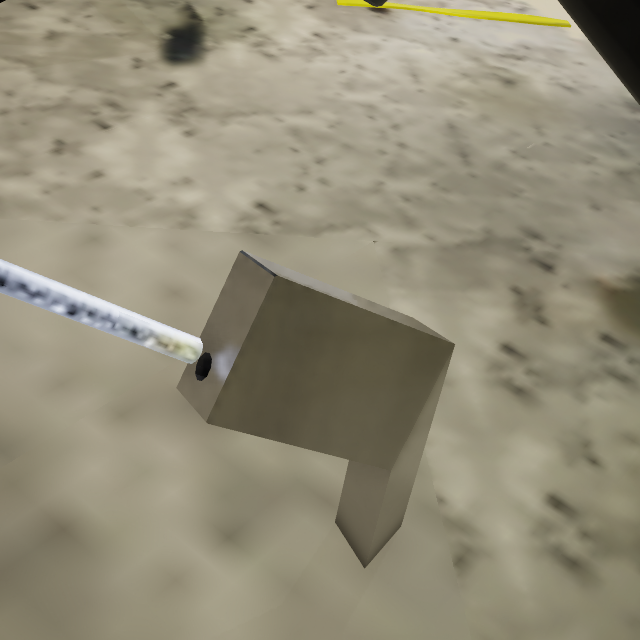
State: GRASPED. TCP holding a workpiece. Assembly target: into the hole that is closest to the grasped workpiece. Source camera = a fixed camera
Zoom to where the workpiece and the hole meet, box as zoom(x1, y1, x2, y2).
zoom(70, 230, 280, 440)
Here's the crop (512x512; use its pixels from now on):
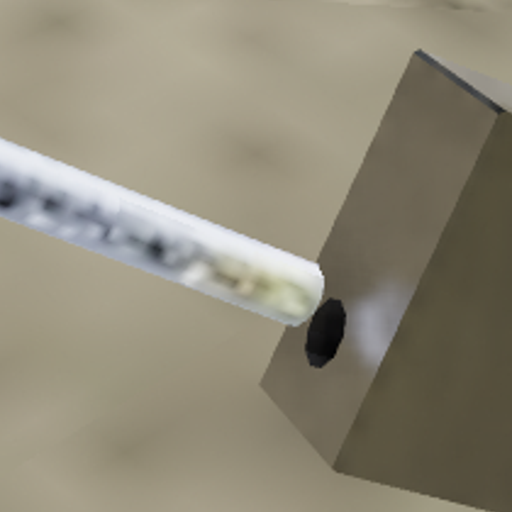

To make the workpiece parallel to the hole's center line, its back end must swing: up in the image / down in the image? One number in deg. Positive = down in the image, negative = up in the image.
3

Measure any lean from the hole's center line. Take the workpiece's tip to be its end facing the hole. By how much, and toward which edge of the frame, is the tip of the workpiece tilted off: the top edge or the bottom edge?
3° toward the bottom edge

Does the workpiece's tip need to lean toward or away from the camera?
It needs to lean toward the camera.

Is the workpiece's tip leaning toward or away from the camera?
It's leaning away from the camera.

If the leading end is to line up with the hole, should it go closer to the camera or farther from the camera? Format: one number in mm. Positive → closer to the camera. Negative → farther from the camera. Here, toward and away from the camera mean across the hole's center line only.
-3.0

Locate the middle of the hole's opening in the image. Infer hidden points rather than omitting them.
(325, 333)

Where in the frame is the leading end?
(306, 296)

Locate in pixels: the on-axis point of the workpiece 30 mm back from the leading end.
(26, 188)

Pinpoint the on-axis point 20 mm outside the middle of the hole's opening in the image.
(142, 278)

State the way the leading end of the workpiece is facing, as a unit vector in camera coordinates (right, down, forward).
[0.73, 0.33, 0.60]

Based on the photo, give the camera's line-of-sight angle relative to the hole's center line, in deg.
60°

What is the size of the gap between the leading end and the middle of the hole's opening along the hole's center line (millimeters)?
4.8 mm

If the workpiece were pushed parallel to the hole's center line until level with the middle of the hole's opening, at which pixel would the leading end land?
(349, 309)
